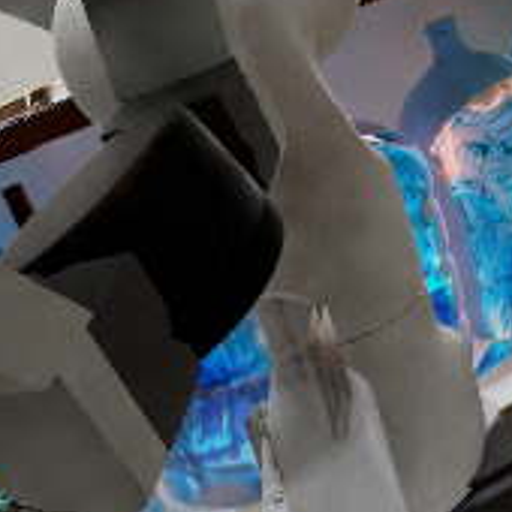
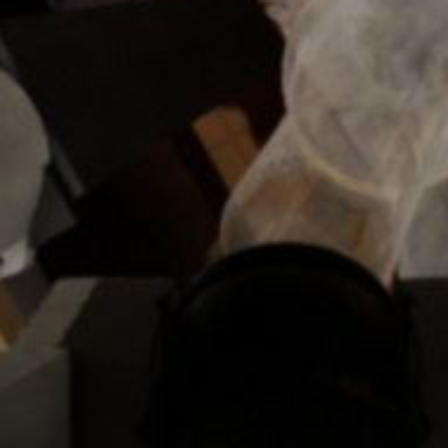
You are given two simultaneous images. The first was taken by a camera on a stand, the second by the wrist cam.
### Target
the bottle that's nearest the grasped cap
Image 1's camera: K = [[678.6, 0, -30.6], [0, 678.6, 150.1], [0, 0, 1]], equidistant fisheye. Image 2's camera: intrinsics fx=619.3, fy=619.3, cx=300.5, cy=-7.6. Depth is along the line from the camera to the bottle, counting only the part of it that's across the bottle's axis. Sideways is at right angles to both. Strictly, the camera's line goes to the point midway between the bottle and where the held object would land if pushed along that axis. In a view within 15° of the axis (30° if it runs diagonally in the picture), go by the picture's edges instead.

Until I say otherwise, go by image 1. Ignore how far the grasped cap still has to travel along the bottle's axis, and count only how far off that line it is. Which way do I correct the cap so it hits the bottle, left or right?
right
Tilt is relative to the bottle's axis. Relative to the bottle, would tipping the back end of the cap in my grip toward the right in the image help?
Yes
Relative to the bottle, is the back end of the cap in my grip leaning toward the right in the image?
No
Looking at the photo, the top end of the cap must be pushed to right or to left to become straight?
right
